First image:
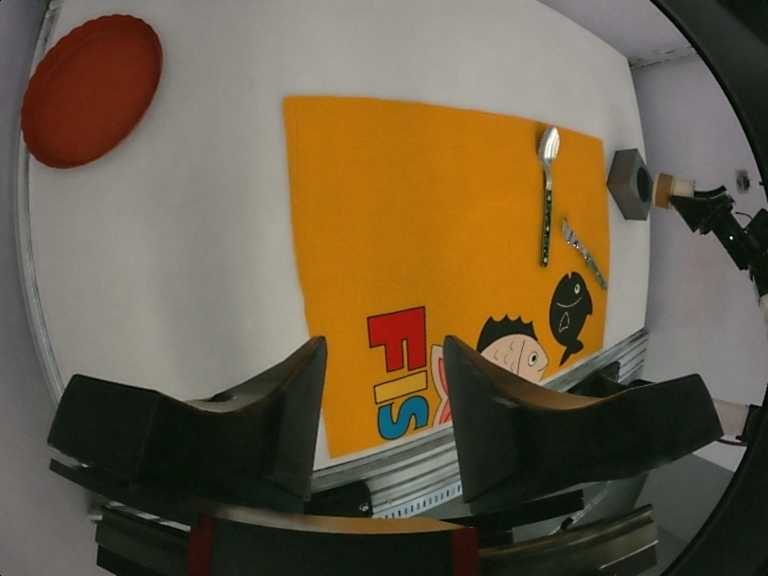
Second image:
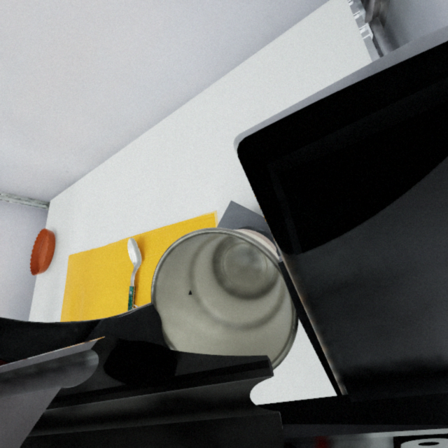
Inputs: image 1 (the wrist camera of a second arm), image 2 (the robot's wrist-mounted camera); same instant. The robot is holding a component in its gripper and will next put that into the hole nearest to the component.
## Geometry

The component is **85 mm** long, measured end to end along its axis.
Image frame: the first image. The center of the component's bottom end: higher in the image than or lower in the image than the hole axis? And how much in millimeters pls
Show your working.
Leading end at [654, 188], hole at [643, 184]
Gap along the axis ≈ 23.4 mm
Pushed straight in, it lands at [644, 188]
Its miss has a component of 3.8 px toward the bottom of the picture
Scale that way ≈ 0.5 px/mm
Offset = 3.8 / 0.5 = 7.6 mm
So: 7.6 mm lower

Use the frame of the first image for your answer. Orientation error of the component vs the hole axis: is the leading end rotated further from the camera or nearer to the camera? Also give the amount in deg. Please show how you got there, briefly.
If it were straight, the component would be seen about 70° from end-on
It's seen about 82° from end-on
Its rear end leans 82 - 70 = 12° further from the camera, so its leading end points nearer to the camera
So: 12° nearer

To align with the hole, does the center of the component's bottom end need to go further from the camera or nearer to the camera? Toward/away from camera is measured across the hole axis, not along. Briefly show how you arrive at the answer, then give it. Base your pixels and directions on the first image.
The first image: leading end at [654, 188], hole at [643, 184]
The second image: leading end at [244, 264], hole at [247, 258]
Let g be the gap along the axis, d the offset away from the first image's camera, and s the offset downward in the first image
s ≈ 7.6 mm
In the first image it looks 23.9 mm out along the axis: 0.93 g + 0.37 d = 23.9
In the second image it looks 2.6 mm out along the axis: 0.41 g - 0.89 d - 0.21 s = 2.6
Solving: g = 23.3 mm, d = 6.0 mm
So: nearer

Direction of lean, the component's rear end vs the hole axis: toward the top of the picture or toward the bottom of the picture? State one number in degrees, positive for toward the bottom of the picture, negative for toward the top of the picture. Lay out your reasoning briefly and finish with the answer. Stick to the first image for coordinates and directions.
Leading end at [654, 188]
50 mm back along its center line: [677, 194]
If it were straight, that would be at [676, 187]
The difference has a component of 6.9 px toward the bottom of the picture
At about 0.52 px/mm, that's 6.9 / 0.52 = 13.3 mm
Its rear end leans asin(13.3 / 50) = 15° that way, so its leading end points toward the top of the picture
So: 15

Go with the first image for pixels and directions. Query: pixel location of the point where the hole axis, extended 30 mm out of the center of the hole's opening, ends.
[656, 184]

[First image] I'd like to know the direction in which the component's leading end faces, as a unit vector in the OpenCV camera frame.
[-0.59, -0.35, 0.73]

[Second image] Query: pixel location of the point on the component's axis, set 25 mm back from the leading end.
[239, 272]

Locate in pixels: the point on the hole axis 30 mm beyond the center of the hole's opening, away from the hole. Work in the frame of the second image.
[234, 258]

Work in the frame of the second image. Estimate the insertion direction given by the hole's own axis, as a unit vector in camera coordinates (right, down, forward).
[0.52, 0.18, 0.84]

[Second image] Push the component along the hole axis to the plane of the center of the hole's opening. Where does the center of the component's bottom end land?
[253, 264]

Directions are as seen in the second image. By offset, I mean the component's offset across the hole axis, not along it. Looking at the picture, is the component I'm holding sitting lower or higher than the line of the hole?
lower

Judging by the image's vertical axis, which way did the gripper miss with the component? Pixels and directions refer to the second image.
Down
